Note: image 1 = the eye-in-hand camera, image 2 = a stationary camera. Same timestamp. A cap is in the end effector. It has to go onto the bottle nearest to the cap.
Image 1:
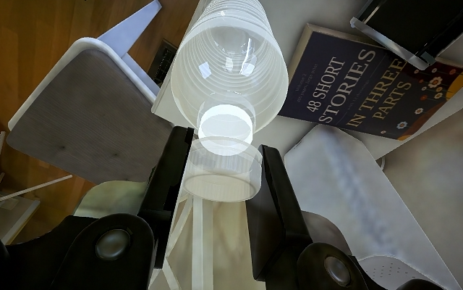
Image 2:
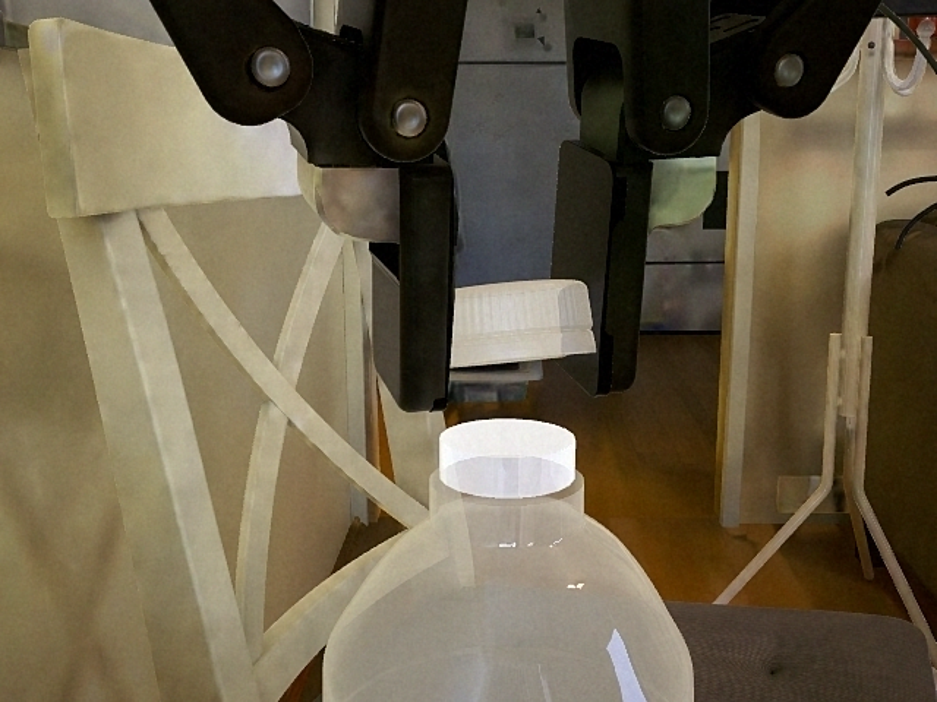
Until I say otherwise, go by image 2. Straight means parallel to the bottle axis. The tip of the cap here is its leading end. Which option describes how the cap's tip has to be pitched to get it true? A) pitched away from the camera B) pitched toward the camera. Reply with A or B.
A

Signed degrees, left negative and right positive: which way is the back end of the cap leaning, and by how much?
-6°
